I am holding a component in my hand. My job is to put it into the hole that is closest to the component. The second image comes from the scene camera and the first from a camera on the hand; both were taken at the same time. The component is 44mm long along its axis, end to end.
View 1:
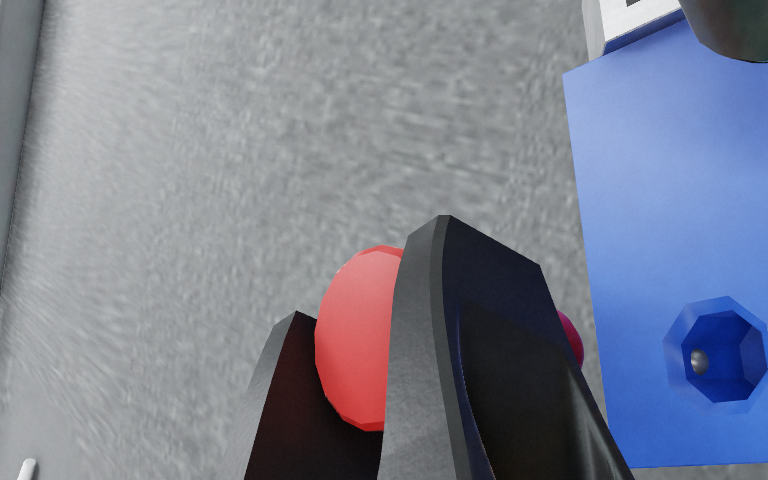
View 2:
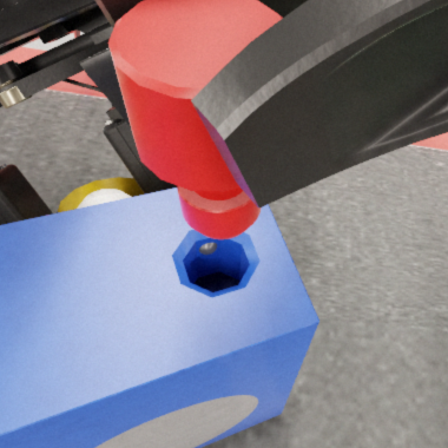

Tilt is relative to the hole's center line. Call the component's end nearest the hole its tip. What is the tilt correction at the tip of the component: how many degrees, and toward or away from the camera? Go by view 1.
4° toward the camera
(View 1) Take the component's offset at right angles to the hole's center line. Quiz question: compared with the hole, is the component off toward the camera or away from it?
Away from it
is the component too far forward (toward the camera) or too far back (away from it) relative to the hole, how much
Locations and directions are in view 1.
too far back, 9.5 mm
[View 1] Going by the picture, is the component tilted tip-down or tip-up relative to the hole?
tip-down
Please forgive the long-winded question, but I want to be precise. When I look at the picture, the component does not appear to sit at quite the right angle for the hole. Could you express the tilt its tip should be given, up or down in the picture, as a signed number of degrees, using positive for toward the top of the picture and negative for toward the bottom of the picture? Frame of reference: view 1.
+3°
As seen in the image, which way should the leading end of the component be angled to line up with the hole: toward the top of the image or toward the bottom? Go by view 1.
top
